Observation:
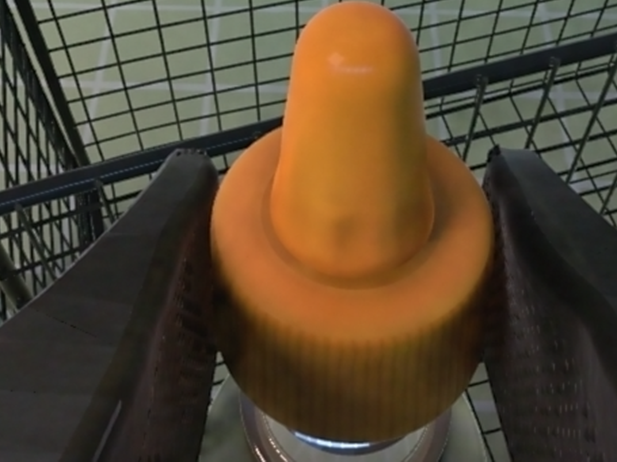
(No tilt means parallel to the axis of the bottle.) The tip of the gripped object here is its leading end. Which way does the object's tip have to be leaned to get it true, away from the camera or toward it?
Away
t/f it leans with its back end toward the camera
false
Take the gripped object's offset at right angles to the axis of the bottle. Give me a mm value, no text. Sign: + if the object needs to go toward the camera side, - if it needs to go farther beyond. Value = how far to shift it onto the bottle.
-2.7
